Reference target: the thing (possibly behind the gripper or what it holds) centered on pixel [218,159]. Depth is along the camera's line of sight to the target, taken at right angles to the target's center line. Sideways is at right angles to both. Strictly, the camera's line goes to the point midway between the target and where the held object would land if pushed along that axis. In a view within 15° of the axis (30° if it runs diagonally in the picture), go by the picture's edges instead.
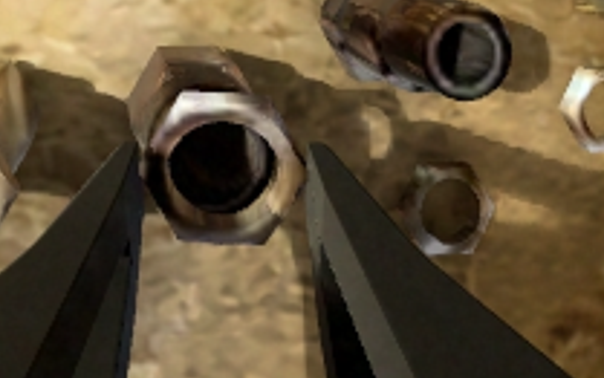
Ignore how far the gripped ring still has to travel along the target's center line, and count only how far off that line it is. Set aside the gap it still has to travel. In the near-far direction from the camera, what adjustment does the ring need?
Move it farther from the camera.
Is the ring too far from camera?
No
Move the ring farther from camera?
Yes
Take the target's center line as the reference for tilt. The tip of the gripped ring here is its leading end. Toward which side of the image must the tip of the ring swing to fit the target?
Left
